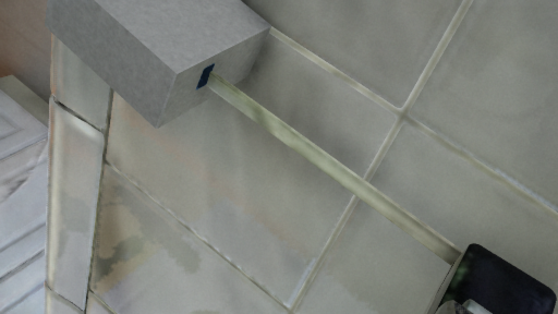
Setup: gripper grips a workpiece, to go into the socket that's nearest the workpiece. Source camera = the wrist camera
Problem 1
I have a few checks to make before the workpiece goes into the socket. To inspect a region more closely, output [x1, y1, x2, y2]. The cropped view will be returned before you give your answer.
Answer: [180, 50, 310, 180]
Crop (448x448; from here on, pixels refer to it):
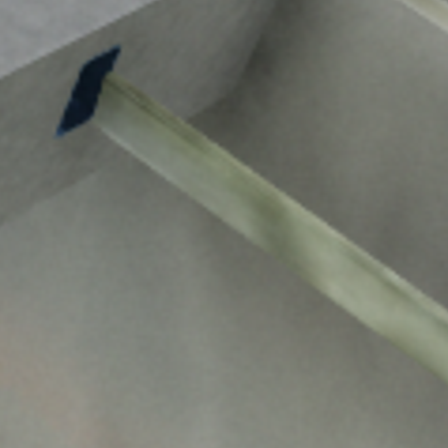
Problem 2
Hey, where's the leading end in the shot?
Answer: (103,97)
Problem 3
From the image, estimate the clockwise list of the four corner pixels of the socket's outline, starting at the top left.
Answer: (83,64), (121,44), (91,117), (54,138)
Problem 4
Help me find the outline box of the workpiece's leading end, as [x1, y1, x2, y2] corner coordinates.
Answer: [91, 70, 115, 125]
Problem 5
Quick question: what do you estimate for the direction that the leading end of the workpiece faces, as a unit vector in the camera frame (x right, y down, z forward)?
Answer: [-0.76, -0.57, 0.31]
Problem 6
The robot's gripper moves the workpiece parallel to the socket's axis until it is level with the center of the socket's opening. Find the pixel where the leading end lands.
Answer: (91,87)
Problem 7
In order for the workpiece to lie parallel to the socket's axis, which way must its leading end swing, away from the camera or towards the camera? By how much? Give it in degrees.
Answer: towards, 8 degrees
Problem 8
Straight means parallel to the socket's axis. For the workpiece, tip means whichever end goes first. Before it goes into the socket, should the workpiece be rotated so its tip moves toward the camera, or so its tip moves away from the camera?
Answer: It should be rotated so its tip moves toward the camera.
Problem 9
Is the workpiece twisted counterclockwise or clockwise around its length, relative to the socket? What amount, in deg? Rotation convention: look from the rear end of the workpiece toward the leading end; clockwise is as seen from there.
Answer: Hard to tell from this view: somewhere between 10 degrees clockwise and 19 degrees counterclockwise. A closer look or another angle would help.
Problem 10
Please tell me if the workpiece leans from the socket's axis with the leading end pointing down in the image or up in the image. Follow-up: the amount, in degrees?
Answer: down, 5 degrees
